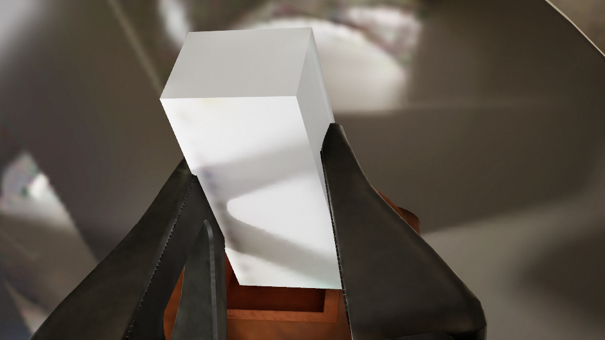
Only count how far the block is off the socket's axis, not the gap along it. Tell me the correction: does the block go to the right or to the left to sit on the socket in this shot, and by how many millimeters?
To the left, 9.4 millimeters

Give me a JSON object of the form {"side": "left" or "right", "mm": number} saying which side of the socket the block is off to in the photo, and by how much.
{"side": "right", "mm": 9.4}

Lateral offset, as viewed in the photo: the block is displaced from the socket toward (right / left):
Right

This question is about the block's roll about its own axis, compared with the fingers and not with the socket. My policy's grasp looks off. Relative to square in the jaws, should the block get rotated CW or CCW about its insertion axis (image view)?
CCW

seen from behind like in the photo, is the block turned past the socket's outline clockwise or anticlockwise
clockwise

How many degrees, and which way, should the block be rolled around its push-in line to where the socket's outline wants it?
2° counterclockwise.

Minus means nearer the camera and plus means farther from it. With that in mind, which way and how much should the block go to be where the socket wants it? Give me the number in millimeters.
-3.1 mm

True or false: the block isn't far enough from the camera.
False
